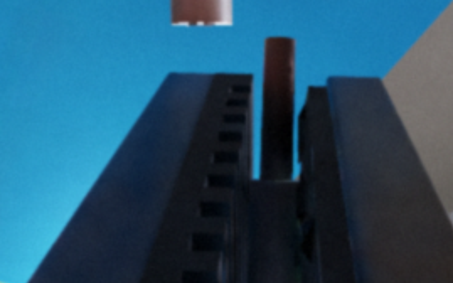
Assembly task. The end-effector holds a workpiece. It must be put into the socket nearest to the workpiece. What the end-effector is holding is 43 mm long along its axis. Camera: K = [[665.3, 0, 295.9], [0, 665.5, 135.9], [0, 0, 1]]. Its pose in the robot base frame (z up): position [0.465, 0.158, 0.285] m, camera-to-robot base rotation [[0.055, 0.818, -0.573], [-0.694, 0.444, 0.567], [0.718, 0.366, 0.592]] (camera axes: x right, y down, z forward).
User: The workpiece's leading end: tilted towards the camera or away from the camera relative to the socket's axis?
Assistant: away
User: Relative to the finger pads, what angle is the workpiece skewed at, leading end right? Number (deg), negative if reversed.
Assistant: 0
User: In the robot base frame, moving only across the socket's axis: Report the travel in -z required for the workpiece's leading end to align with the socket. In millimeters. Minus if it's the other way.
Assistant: 5
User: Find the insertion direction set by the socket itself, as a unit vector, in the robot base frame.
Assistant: [-0.77, -0.51, -0.39]
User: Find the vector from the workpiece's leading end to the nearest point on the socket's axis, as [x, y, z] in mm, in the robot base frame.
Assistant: [-1.8, 6.5, -5.1]
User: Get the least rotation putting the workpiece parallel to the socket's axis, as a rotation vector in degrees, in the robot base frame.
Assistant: [0, -4, 5]
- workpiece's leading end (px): (280, 36)
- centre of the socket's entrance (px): (202, 23)
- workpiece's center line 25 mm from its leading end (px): (273, 279)
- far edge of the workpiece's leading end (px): (279, 39)
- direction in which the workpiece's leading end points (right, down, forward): [0.03, -1.00, 0.03]
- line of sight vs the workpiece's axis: 80 deg
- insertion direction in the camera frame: [0.03, -1.00, -0.08]
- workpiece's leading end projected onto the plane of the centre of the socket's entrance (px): (280, 24)
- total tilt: 6 deg
